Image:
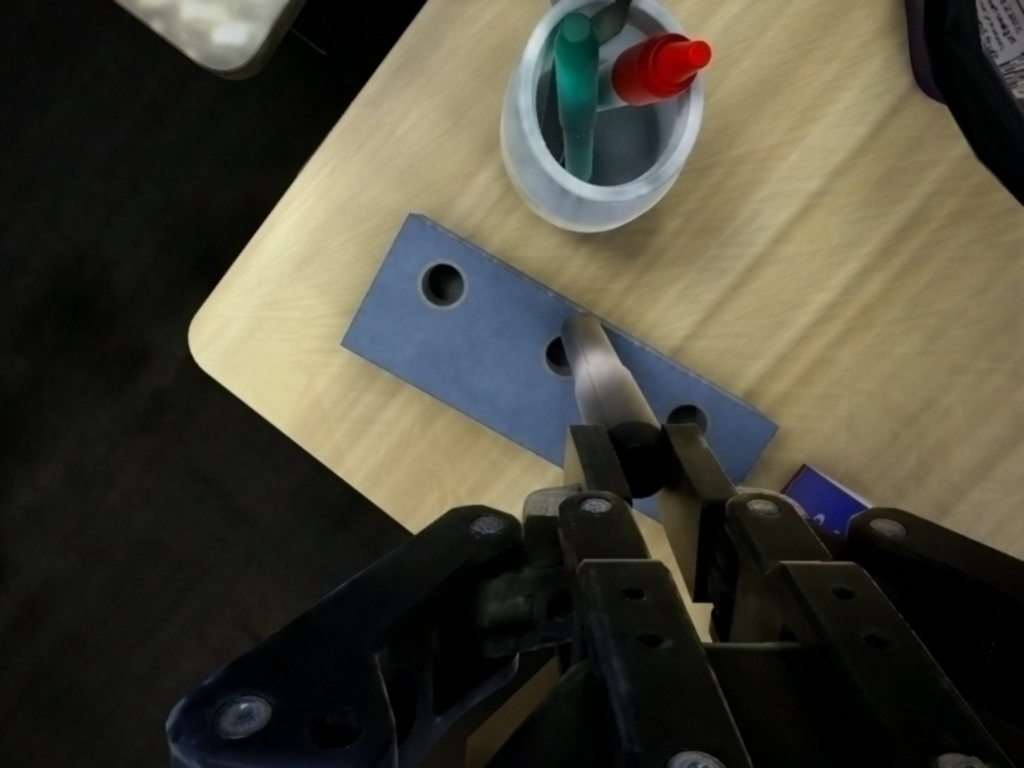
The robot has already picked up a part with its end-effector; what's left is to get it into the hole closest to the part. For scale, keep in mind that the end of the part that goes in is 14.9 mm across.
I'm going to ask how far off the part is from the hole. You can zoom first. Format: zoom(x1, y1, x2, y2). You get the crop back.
zoom(520, 240, 680, 400)
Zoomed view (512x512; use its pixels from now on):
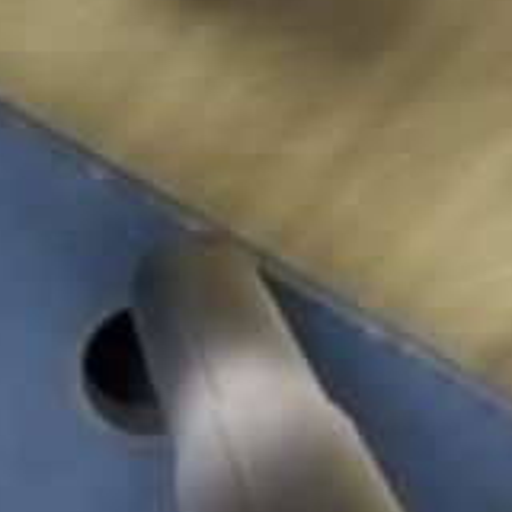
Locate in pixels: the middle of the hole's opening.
(148, 370)
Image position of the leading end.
(194, 295)
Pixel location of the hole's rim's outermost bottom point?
(147, 436)
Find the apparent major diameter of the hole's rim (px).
135
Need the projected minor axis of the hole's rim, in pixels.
131
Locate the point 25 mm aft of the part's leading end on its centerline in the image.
(220, 355)
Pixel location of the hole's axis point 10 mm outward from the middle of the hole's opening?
(152, 385)
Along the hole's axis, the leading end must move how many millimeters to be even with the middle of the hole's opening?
Can't tell exactly when looking along the axis: roughly 0 to 30 mm. A look from the side would settle it.
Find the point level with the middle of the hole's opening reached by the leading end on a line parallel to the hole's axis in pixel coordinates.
(191, 287)
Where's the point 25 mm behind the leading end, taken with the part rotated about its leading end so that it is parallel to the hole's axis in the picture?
(209, 328)
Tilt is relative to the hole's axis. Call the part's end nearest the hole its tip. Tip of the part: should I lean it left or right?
Right.
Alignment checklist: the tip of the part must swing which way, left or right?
right
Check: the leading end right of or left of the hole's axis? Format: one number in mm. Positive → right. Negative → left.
5
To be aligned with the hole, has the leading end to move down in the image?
Yes
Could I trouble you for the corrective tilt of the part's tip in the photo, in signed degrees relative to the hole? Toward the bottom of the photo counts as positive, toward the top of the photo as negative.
+7°
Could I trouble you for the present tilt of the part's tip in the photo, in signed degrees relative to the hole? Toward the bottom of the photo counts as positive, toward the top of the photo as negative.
-7°
